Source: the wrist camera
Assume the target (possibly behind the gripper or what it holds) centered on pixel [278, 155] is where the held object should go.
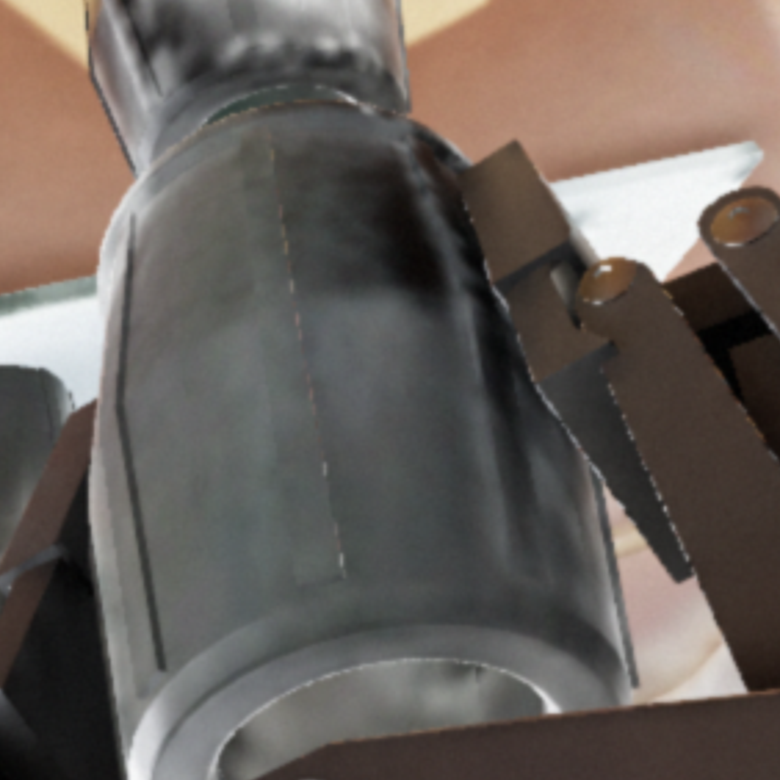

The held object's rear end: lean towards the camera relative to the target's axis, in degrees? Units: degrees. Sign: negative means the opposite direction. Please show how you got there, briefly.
If it were straight, the held object would be seen about 61° from end-on
It's seen about 43° from end-on
Its rear end leans 61 - 43 = 18° nearer to the camera, so its leading end points further from the camera
Answer: 18

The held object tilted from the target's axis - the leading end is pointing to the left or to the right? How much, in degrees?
right, 4°

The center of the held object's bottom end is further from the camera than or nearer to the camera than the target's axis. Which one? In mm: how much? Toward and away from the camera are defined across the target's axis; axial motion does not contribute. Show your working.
Leading end at (304, 272), target at (278, 155)
Gap along the axis ≈ 13.5 mm
Pushed straight on, it lands at (279, 175)
Its miss has a component of 20.0 px further from the camera
Scale that way ≈ 4.79 px/mm
Offset = 20.0 / 4.79 = 4.2 mm
Answer: further, 4.2 mm

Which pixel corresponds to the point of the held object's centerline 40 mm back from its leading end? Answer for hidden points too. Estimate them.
(371, 675)

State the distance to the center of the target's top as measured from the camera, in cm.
11.3 cm

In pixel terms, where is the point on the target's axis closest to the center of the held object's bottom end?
(303, 252)
